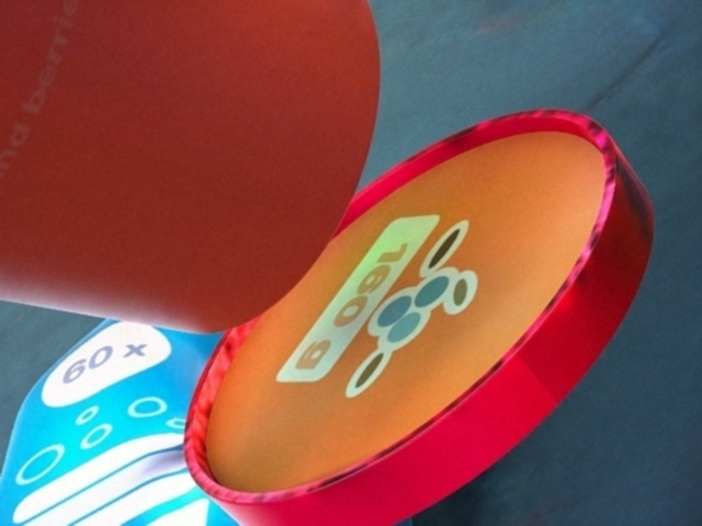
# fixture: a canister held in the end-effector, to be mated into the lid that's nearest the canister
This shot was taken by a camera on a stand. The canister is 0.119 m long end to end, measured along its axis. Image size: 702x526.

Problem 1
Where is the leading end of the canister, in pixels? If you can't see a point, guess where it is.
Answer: (250, 141)
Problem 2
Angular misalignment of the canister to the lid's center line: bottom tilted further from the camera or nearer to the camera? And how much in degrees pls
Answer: 17° further
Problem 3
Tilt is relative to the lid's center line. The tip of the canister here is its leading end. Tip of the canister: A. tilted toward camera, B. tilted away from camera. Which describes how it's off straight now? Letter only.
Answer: B
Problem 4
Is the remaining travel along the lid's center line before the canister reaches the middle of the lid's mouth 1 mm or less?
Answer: no
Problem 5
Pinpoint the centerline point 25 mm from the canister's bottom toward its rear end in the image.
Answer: (154, 104)
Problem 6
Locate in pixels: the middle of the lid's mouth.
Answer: (392, 297)
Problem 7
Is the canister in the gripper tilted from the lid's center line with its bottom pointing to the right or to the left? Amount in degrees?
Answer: 23° right
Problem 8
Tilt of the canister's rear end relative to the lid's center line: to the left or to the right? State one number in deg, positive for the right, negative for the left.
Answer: -23
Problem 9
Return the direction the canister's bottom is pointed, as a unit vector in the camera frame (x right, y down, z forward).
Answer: [0.75, 0.27, 0.60]
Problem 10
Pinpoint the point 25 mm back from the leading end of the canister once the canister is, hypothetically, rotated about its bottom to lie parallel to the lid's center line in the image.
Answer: (174, 54)
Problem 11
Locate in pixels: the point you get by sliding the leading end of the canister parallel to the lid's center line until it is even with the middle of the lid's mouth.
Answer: (390, 300)
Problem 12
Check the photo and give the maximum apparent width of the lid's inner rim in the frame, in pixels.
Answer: 513
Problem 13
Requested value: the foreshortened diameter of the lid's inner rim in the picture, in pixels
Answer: 216
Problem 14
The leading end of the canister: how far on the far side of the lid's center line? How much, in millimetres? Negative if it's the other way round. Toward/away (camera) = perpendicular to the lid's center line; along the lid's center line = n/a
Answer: -0.4
